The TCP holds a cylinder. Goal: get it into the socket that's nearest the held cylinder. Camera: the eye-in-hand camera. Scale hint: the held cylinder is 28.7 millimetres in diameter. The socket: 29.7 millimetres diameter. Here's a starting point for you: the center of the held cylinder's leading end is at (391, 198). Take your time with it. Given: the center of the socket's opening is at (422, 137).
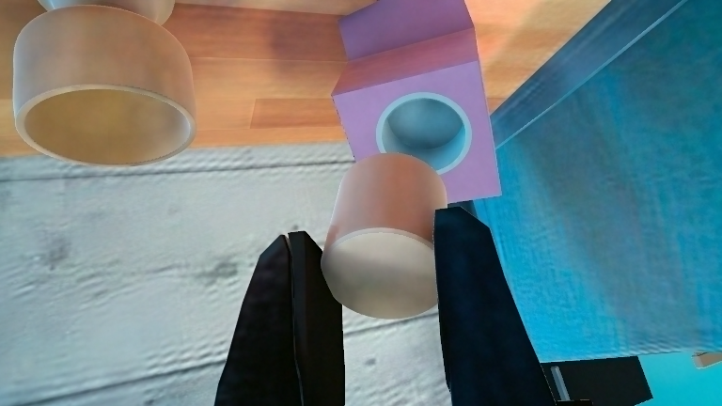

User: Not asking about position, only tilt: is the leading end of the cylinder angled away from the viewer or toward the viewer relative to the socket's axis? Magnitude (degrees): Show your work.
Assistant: If it were straight, the cylinder would be seen about 37° from end-on
It's seen about 37° from end-on
Its back end leans 37 - 37 = 0°
Answer: 0°

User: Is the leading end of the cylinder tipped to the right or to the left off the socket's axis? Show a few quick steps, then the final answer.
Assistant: Leading end at (391, 198)
20 mm back along its center line: (387, 250)
If it were straight, that would be at (382, 249)
The difference has a component of 4.7 px to the right
At about 4.34 px/mm, that's 4.7 / 4.34 = 1.1 mm
Its back end leans asin(1.1 / 20) = 3° that way, so its leading end points to the left
Answer: Left

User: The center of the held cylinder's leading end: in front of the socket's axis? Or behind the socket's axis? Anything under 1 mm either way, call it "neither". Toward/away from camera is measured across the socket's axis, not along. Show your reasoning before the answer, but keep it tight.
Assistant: Leading end at (391, 198), socket at (422, 137)
Gap along the axis ≈ 46.8 mm
Pushed straight in, it lands at (406, 119)
Its miss has a component of 15.6 px toward the viewer
Scale that way ≈ 2.55 px/mm
Offset = 15.6 / 2.55 = 6.1 mm
Answer: In front

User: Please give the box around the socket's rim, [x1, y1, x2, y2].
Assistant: [381, 98, 465, 172]

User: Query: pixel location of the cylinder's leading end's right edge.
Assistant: (445, 204)

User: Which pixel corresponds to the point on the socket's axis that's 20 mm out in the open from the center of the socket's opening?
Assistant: (419, 167)
